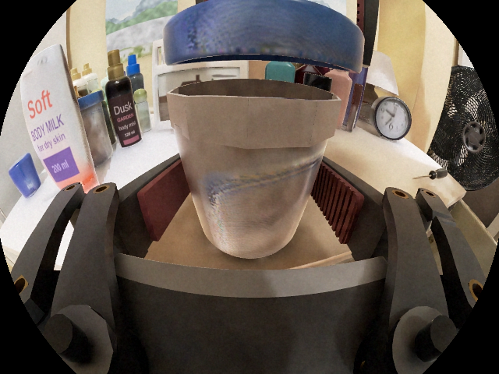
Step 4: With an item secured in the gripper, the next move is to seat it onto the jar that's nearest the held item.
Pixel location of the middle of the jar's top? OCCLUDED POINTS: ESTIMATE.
[254, 83]

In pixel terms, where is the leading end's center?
[263, 59]

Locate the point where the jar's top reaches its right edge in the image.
[334, 93]

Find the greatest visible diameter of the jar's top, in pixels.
173 px

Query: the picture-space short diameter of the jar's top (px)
21 px

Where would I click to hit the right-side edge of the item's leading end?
[349, 72]

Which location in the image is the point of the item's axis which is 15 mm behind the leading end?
[264, 30]

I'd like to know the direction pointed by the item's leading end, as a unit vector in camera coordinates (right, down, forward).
[-0.01, 0.76, 0.65]

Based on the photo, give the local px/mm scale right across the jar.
2.2

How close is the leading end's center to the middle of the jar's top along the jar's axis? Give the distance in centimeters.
1.22 cm

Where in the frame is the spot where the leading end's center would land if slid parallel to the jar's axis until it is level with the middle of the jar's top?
[262, 83]

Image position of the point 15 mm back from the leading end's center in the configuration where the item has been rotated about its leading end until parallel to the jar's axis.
[264, 30]

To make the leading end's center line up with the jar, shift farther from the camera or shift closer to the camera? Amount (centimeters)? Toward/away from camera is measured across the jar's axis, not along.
Can't tell exactly from this view: somewhere between 1.10 cm closer and 1.00 cm farther. I'd look again from closer, or from another side.

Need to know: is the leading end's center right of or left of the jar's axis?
Right

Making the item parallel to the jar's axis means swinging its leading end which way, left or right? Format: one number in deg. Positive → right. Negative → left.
-1

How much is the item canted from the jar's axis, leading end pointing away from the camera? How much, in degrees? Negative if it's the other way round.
1

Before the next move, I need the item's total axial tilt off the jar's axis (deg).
1°
